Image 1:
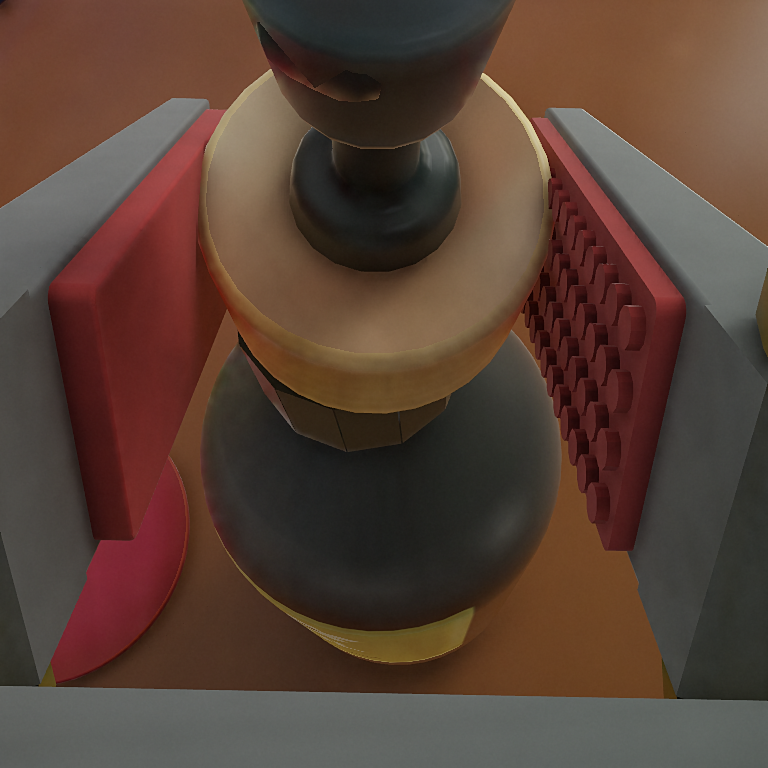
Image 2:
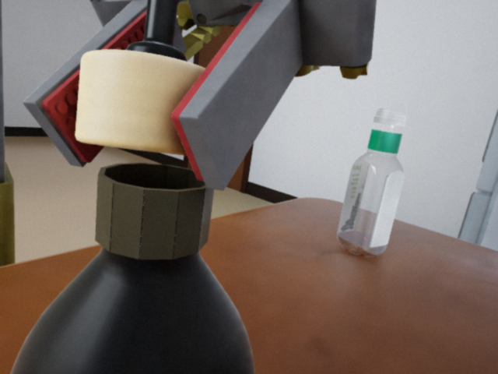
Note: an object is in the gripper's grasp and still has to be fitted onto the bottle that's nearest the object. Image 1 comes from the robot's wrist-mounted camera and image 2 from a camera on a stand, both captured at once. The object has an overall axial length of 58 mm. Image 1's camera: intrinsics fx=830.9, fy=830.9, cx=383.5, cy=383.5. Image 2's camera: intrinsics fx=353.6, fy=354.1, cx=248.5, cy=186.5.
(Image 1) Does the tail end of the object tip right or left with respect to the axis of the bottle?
Right
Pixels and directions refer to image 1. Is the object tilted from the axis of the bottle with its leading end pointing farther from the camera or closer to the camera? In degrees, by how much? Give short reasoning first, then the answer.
If it were straight, the object would be seen about 30° from end-on
It's seen about 22° from end-on
Its tail end leans 30 - 22 = 8° closer to the camera, so its leading end points farther from the camera
Answer: Farther, 8°
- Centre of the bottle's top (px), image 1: (348, 299)
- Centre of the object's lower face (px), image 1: (374, 272)
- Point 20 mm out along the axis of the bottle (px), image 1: (332, 216)
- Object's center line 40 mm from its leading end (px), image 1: (376, 87)
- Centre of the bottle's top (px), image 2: (158, 175)
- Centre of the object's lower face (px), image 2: (148, 150)
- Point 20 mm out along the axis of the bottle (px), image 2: (164, 103)
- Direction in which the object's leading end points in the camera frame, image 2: [-0.12, 0.99, 0.09]
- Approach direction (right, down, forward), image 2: [-0.14, 0.96, 0.24]
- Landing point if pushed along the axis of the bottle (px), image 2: (146, 172)
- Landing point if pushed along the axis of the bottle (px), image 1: (377, 296)
